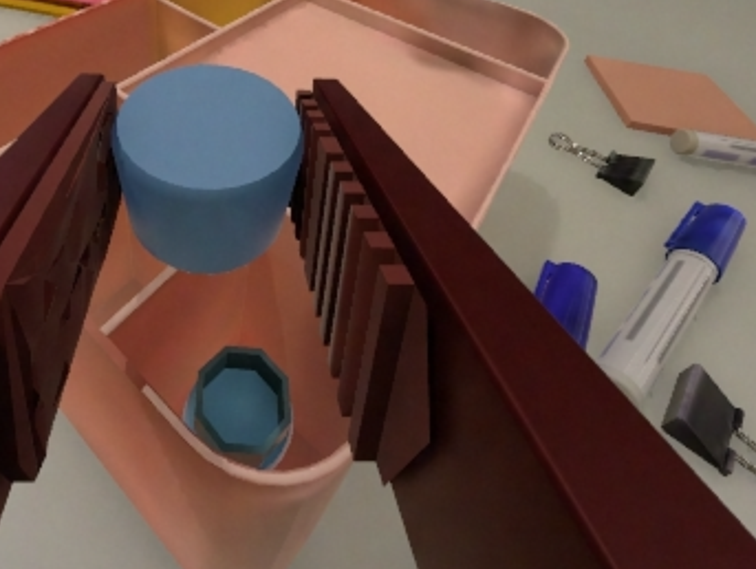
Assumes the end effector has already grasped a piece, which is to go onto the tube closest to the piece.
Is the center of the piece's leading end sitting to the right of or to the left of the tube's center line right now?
Left

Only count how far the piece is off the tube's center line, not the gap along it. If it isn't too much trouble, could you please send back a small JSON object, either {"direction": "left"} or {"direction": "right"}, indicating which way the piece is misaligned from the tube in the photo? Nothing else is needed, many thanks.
{"direction": "left"}

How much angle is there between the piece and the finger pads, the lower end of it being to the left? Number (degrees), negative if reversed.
0

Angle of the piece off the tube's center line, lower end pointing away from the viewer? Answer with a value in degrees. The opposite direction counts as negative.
1

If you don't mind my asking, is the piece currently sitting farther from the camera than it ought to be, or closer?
farther

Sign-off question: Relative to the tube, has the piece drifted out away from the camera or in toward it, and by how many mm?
Out away from the camera, 11 mm
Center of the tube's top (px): [243, 395]
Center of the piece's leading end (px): [206, 209]
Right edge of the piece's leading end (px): [281, 219]
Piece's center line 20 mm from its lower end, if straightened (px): [212, 121]
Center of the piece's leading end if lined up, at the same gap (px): [268, 279]
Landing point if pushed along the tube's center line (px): [198, 332]
